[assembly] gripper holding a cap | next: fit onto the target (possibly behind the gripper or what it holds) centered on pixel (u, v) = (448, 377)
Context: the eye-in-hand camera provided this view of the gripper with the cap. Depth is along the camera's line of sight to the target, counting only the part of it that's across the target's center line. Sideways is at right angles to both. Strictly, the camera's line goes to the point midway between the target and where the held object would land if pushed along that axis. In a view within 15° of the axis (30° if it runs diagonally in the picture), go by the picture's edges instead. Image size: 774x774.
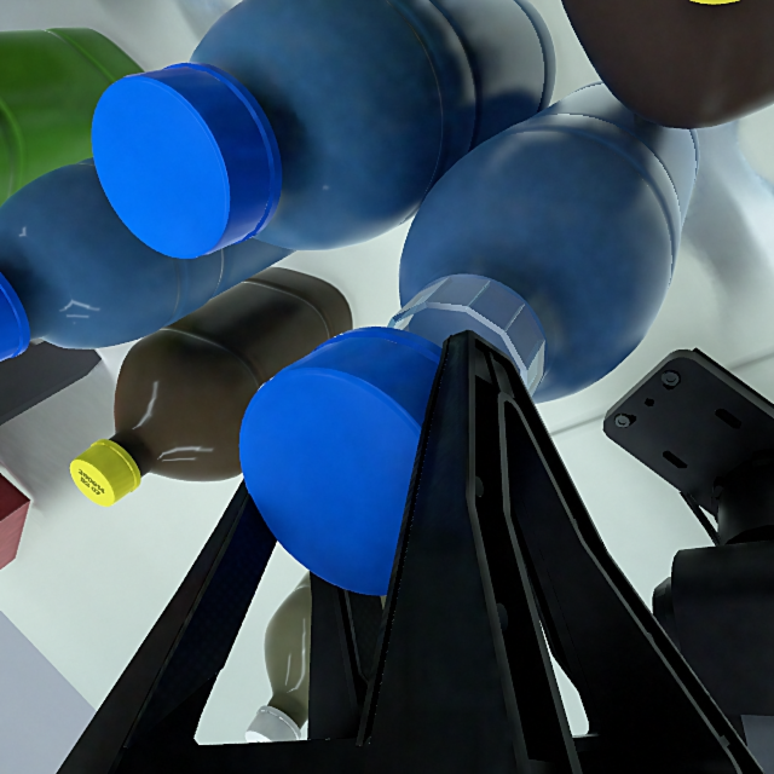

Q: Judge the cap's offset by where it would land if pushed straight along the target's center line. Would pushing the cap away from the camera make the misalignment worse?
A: No
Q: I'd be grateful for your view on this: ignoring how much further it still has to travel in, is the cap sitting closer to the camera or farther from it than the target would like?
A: closer
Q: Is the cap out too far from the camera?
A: No
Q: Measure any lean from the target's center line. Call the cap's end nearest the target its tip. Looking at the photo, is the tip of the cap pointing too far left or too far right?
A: It's pointing too far right.
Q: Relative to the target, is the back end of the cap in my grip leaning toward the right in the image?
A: No
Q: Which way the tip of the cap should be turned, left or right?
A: It should be turned to the left.
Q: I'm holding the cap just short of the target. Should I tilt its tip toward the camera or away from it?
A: Toward the camera.
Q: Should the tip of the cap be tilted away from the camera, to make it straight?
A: No
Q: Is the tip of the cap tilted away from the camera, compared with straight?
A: Yes
